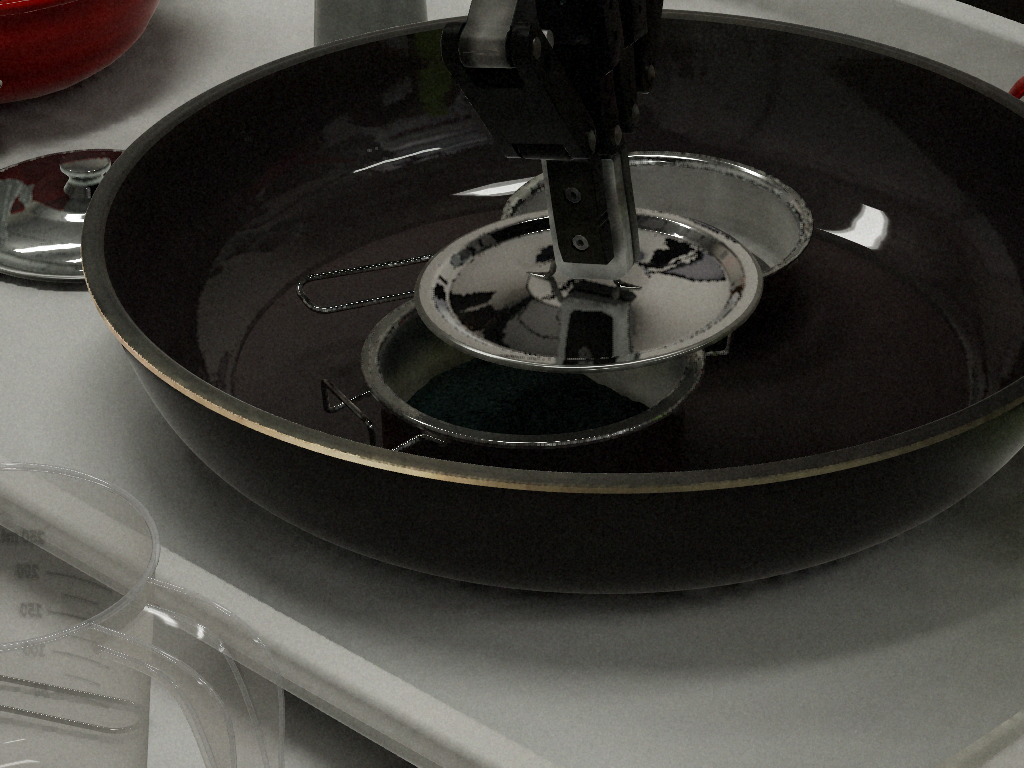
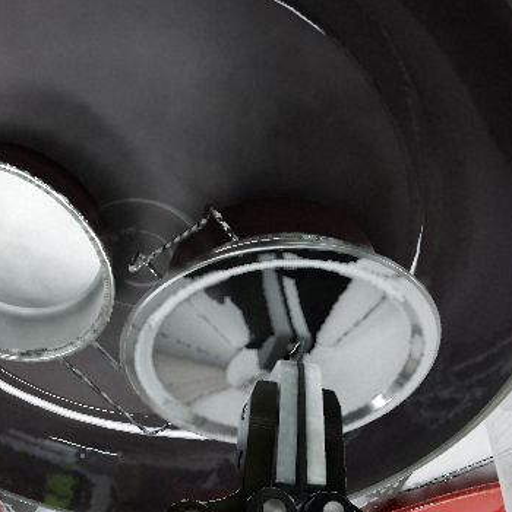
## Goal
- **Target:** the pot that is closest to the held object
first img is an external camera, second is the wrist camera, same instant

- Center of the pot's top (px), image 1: (532, 354)
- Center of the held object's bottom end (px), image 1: (588, 293)
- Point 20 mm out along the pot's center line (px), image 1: (532, 293)
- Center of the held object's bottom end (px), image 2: (282, 362)
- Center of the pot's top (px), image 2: (279, 348)
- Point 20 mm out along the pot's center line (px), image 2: (284, 392)
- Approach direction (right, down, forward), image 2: [-0.01, -0.61, 0.80]
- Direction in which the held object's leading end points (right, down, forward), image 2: [0.00, -0.64, 0.77]
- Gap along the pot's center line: 20.1 mm
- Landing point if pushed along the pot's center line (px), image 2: (277, 317)
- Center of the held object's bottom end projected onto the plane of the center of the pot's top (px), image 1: (588, 354)
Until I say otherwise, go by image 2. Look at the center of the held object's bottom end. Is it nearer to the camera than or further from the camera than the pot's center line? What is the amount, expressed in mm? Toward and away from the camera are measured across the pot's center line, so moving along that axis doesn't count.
Nearer, 16.0 mm
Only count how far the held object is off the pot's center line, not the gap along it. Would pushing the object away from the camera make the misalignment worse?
No
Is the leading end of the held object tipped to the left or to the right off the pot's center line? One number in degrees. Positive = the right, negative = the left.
0.8
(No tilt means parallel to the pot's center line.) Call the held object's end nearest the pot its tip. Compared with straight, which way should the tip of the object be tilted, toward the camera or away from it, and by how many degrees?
Away from the camera, 2.3°
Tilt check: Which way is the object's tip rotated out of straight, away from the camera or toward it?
The tip is rotated 2.3° toward the camera.
